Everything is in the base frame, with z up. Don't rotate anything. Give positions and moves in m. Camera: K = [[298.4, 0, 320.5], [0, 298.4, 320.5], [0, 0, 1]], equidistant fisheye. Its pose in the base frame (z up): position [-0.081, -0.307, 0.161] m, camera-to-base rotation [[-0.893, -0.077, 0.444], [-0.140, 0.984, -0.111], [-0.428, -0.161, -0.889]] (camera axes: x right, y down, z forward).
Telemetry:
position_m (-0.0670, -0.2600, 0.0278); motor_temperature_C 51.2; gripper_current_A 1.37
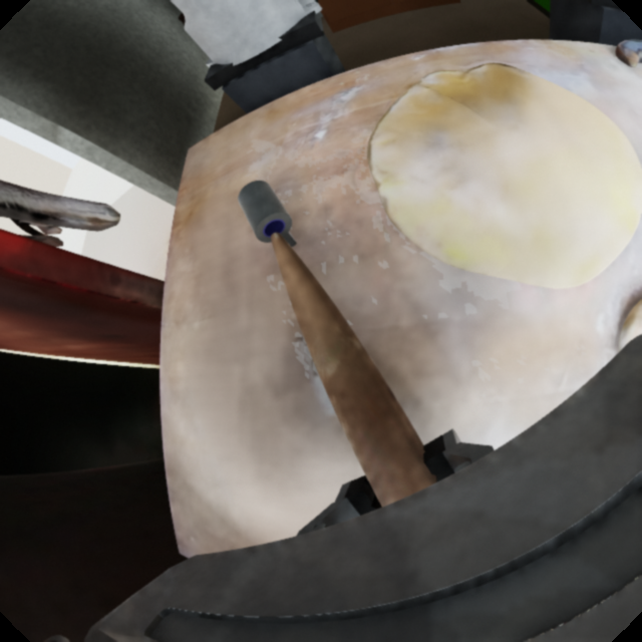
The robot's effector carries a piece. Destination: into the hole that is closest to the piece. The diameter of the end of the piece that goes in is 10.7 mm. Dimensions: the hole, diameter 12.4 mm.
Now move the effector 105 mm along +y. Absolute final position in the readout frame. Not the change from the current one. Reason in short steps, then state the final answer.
Now at (-0.0670, -0.2600, 0.0278)
Move by (0.0000, 0.1050, 0.0000)
x: -0.0670 + 0.0000 = -0.0670
y: -0.2600 + 0.1050 = -0.1550
z: 0.0278 + 0.0000 = 0.0278
So: (-0.0670, -0.1550, 0.0278)
